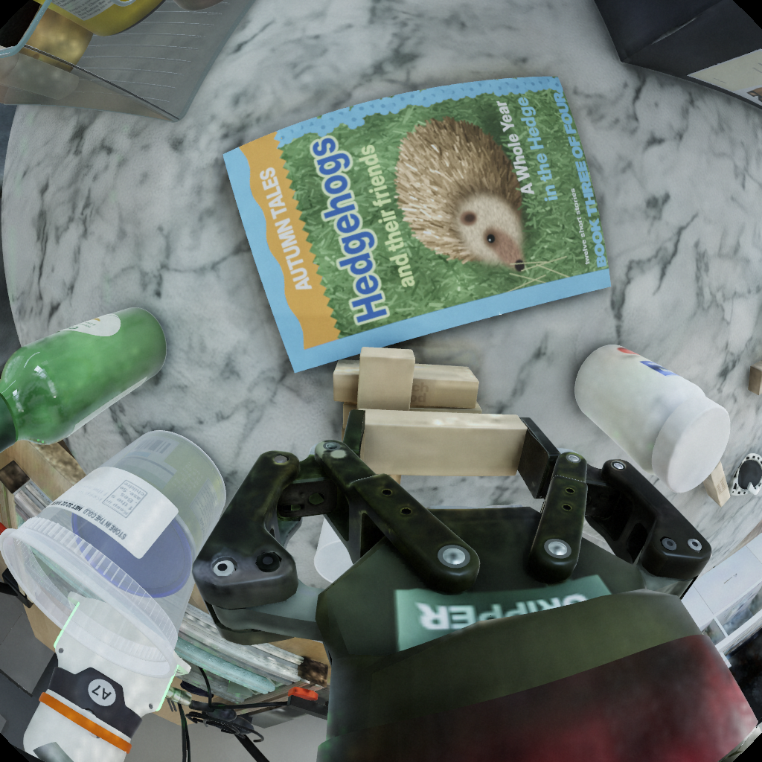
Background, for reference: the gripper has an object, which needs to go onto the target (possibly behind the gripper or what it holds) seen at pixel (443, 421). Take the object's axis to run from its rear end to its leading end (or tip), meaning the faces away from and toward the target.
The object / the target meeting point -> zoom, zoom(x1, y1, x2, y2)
zoom(300, 340, 520, 560)
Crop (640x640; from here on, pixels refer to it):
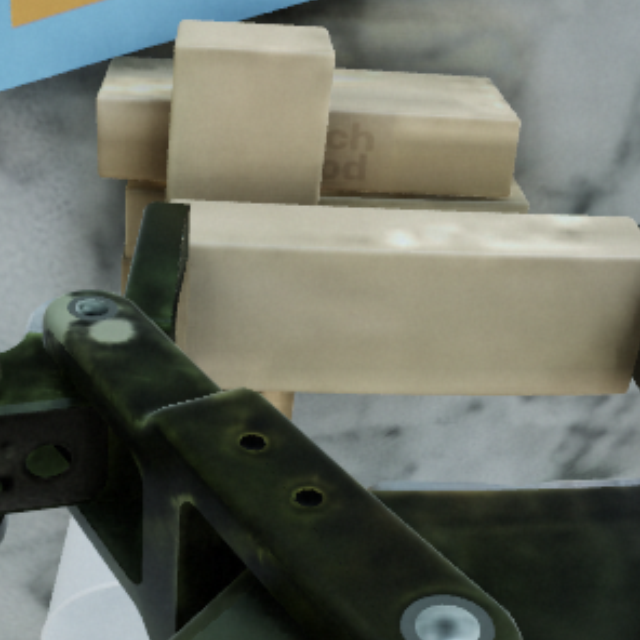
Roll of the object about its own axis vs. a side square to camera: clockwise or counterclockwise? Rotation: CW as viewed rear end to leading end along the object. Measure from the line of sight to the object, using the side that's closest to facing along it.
clockwise
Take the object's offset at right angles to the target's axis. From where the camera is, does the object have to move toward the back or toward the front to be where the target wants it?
back
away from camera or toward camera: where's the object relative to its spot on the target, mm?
toward camera, 6.0 mm
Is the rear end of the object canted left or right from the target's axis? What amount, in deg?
0.0°
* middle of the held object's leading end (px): (400, 279)
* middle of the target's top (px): (417, 235)
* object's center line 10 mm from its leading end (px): (409, 309)
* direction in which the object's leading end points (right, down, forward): [0.01, -0.33, 0.94]
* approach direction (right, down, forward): [0.00, -0.35, 0.94]
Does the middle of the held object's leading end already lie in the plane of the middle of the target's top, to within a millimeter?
no
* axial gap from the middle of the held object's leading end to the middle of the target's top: 23.3 mm
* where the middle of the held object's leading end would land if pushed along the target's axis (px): (382, 216)
